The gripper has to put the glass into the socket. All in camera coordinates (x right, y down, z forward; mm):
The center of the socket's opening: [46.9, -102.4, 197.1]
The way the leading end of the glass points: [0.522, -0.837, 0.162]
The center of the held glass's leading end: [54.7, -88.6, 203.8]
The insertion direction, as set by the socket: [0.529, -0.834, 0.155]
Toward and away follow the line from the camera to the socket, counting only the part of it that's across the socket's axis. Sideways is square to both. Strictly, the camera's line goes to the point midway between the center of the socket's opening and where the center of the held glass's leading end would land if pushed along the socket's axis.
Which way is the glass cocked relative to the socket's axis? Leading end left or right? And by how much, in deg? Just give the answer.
left, 0.4°
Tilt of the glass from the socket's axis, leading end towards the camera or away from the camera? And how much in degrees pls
away, 0.4°
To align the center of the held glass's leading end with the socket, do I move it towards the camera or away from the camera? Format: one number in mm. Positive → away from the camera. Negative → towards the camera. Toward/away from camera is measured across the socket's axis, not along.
-7.1
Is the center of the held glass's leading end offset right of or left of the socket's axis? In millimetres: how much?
right, 14.3 mm
